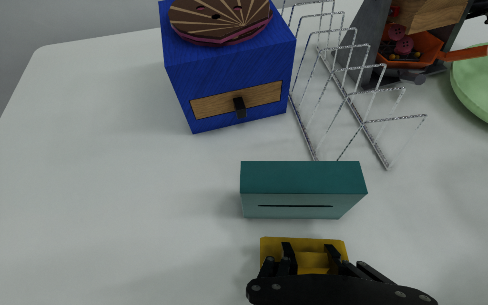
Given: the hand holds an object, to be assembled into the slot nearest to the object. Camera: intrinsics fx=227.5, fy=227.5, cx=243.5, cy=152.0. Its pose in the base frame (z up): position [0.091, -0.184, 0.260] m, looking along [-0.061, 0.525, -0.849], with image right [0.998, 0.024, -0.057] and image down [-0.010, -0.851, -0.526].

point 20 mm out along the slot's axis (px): [297, 227]
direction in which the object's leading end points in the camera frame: [0.05, -0.72, 0.69]
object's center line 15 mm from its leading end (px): [303, 257]
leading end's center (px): [301, 238]

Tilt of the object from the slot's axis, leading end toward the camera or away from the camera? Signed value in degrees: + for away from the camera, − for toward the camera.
12

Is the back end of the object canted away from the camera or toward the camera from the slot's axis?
toward

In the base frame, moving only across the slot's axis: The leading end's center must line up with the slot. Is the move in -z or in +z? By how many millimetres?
Unclear from this view: probably between 15 mm -z and 3 mm -z. A closer look or another angle would help.
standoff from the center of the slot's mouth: 31 mm

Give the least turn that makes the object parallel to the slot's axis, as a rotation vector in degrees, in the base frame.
[12, 0, 1]

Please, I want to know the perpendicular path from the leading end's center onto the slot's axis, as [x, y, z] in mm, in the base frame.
[-1.5, 0.0, -6.8]
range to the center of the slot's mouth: 22.9 cm

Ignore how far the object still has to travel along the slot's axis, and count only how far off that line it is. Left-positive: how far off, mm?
-3 mm

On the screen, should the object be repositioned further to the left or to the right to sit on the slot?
It should be repositioned further to the left.
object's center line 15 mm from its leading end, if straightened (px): [303, 257]
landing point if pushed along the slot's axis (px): [297, 203]

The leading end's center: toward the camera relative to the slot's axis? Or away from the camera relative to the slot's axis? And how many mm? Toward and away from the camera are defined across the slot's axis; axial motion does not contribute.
Unclear from this view: somewhere between 17 mm toward and 4 mm toward. I'd look again from closer, or from another side.
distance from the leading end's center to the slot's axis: 7 mm
